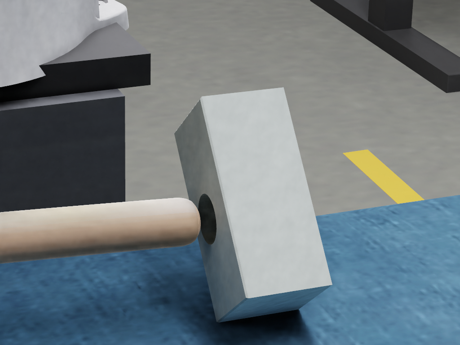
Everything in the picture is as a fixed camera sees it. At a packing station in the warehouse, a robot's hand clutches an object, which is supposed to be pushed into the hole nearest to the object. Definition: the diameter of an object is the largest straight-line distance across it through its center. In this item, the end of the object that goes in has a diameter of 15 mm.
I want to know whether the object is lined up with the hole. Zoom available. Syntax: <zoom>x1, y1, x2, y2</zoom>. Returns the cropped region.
<zoom>40, 60, 290, 310</zoom>
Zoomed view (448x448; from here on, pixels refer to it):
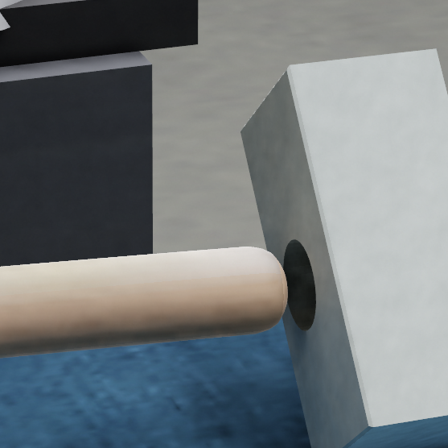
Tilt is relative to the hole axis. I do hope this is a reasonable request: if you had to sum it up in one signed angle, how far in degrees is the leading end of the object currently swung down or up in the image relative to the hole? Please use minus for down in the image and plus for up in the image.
-3°
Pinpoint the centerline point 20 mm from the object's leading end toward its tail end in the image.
[166, 298]
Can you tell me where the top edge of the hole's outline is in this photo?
[292, 238]
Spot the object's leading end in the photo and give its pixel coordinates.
[279, 287]
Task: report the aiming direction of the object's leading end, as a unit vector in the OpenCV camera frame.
[0.93, -0.08, 0.35]
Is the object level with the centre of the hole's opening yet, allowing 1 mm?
No
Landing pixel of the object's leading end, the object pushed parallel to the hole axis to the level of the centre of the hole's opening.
[299, 285]
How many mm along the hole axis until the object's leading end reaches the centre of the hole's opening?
3.5 mm
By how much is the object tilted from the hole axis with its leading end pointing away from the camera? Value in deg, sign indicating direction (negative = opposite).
1
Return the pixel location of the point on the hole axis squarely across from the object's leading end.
[279, 288]
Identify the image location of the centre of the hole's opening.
[299, 285]
